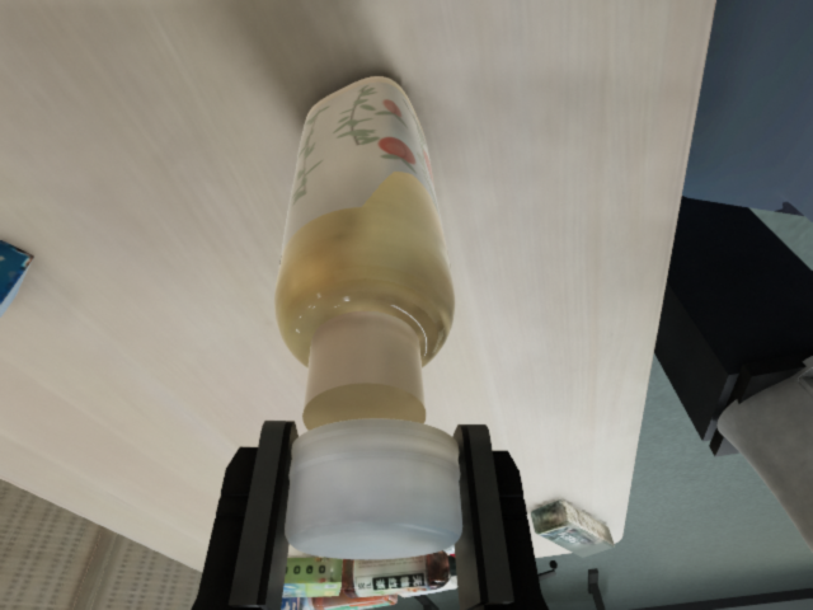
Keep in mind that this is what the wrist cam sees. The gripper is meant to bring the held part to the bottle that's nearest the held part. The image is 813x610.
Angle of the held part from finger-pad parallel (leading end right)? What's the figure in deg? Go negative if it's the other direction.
0
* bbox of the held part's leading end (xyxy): [291, 417, 458, 477]
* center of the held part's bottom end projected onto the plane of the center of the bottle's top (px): [375, 399]
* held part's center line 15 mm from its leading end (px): [374, 516]
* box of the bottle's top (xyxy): [302, 383, 426, 448]
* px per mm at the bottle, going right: 3.5
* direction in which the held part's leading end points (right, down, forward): [-0.03, -0.80, 0.60]
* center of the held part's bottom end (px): [375, 451]
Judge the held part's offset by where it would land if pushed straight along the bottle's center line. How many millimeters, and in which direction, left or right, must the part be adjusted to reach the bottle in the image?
3 mm, left
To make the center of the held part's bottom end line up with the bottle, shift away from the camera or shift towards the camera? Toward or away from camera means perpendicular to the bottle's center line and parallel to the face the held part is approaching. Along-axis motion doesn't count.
away
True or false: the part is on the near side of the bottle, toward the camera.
True
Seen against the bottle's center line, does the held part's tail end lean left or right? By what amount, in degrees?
1° left
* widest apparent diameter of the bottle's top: 124 px
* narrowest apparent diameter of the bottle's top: 66 px
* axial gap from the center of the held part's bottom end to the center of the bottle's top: 15 mm
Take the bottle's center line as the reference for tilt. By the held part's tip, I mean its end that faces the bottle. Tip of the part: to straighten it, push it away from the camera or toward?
Away
